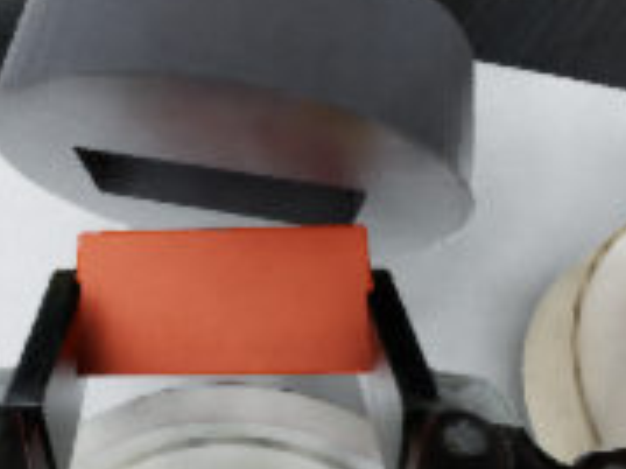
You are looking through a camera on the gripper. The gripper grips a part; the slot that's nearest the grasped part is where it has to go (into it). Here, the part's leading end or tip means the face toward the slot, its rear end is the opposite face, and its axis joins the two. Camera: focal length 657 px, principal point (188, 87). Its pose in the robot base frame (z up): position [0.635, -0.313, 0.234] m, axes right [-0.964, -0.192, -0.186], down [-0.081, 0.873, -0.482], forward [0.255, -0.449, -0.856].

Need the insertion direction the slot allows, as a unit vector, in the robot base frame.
[0.00, -1.00, 0.00]
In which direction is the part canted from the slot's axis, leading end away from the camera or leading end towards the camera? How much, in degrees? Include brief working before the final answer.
If it were straight, the part would be seen about 75° from end-on
It's seen about 84° from end-on
Its rear end leans 84 - 75 = 9° away from the camera, so its leading end points towards the camera
Answer: Towards, 9°
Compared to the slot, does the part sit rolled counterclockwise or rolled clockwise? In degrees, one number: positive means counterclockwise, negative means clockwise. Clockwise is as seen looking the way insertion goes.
-1
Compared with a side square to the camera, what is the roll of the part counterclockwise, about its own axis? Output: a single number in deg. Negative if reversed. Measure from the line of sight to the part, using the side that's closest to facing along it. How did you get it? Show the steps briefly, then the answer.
Across its leading end, its midline runs from (91, 238) to (356, 231)
Square to the camera, that would run from (90, 238) to (355, 231)
So it's rolled about 1° counterclockwise
Answer: 1
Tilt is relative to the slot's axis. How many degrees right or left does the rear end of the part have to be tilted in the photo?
12° left.
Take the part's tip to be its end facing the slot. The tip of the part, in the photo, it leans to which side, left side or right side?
left
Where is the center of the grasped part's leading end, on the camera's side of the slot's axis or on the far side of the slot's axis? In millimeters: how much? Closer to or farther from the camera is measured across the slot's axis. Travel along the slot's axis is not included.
Unclear from this view: probably between 4.0 mm to the camera's side and 7.0 mm to the far side. A closer look or another angle would help.
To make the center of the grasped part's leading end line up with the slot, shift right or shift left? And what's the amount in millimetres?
Left, 2.6 mm
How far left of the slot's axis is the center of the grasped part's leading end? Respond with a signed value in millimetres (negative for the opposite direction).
-2.6
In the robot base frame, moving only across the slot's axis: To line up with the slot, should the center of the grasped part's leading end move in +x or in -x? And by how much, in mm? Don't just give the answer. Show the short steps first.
Move right ≈ -2.6 mm, along [-0.98, 0.00, -0.20]
Move away from the camera ≈ -1.8 mm, along [0.20, 0.00, -0.98]
x: -2.6 × -0.98 + -1.8 × 0.2 = 2.2 mm
Answer: +x, 2.2 mm
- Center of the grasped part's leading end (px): (221, 235)
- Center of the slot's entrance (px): (217, 192)
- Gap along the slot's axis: 9.1 mm
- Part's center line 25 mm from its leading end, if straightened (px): (201, 353)
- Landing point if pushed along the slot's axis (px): (228, 196)
